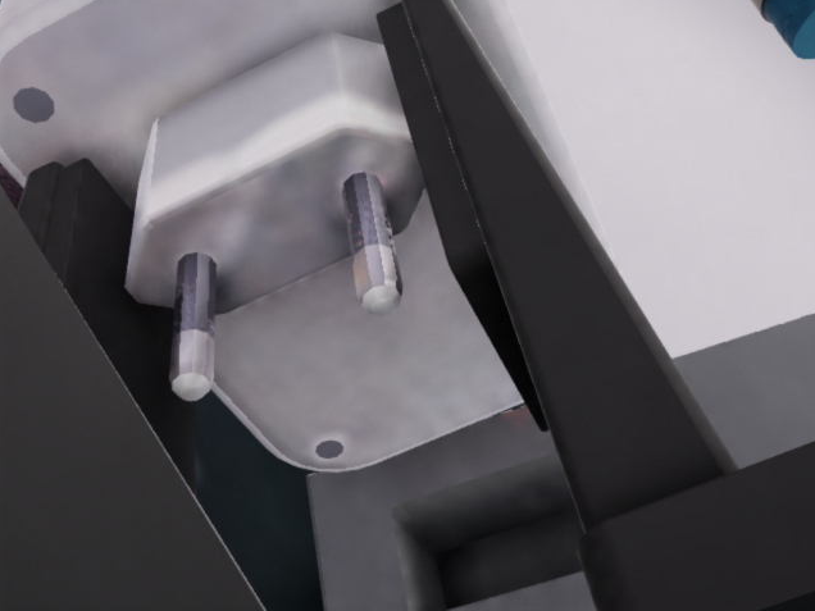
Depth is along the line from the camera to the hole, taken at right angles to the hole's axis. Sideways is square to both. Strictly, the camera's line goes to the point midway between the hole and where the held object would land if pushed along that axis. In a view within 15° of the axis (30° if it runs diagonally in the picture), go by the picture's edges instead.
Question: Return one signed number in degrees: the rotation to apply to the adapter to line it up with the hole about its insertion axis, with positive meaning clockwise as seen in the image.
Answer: 2
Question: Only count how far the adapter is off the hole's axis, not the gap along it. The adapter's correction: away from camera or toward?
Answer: Toward the camera.
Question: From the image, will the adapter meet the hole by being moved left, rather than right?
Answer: No
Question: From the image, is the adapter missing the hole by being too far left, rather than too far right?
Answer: Yes
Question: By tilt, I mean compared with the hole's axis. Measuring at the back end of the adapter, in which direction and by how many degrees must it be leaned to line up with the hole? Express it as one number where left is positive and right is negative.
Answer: -2°
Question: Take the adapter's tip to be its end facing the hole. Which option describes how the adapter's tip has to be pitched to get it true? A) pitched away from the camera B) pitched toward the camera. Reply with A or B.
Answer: A
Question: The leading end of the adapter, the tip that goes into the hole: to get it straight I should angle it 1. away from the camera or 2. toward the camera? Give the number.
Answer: 1
